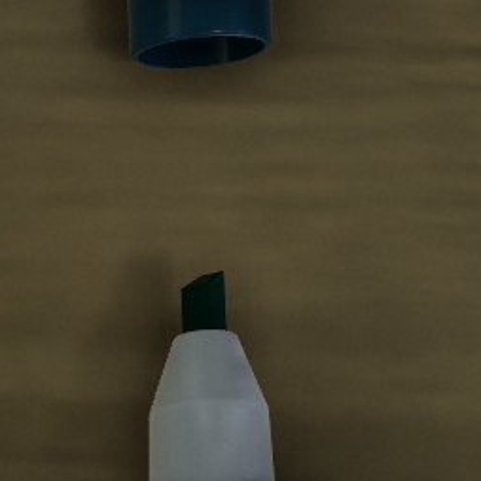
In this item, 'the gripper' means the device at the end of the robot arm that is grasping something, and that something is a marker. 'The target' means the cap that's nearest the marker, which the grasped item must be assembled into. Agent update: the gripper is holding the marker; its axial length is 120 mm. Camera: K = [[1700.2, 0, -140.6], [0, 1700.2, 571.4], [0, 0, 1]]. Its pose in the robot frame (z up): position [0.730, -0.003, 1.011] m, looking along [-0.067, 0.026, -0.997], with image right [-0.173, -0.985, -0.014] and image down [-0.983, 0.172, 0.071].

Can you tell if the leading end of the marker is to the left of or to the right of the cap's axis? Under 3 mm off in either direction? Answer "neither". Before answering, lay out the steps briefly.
Leading end at [205, 269], cap at [200, 52]
Gap along the axis ≈ 22.7 mm
Pushed straight in, it lands at [197, 48]
Its miss has a component of 3.4 px to the left
Scale that way ≈ 9.86 px/mm
Offset = 3.4 / 9.86 = 0.3 mm
Answer: neither

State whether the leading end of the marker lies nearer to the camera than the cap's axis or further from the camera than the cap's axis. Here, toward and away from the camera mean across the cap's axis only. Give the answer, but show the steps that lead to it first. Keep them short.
Leading end at [205, 269], cap at [200, 52]
Gap along the axis ≈ 22.7 mm
Pushed straight in, it lands at [197, 48]
Its miss has a component of 3.5 px nearer to the camera
Scale that way ≈ 2.26 px/mm
Offset = 3.5 / 2.26 = 1.5 mm
Answer: nearer

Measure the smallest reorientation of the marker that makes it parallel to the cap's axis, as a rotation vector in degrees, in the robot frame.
[-1, -12, 2]

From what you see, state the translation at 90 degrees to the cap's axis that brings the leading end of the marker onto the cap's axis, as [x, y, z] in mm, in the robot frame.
[-0.1, -0.6, -1.5]

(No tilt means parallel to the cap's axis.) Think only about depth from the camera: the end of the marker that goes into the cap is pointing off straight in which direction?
Away from the camera

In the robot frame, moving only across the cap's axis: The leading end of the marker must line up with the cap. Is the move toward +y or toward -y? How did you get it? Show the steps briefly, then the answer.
Move to the right ≈ 0.3 mm, along [-0.12, -0.97, 0.19]
Move further from the camera ≈ 1.6 mm, along [-0.04, -0.19, -0.98]
y: 0.3 × -0.97 + 1.6 × -0.19 = -0.6 mm
Answer: -y

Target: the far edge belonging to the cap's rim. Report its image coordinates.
[201, 66]

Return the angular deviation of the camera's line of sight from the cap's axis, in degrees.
77 deg

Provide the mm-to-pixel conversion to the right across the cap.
9.8

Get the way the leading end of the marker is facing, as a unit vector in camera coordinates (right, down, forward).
[-0.01, -0.99, 0.15]
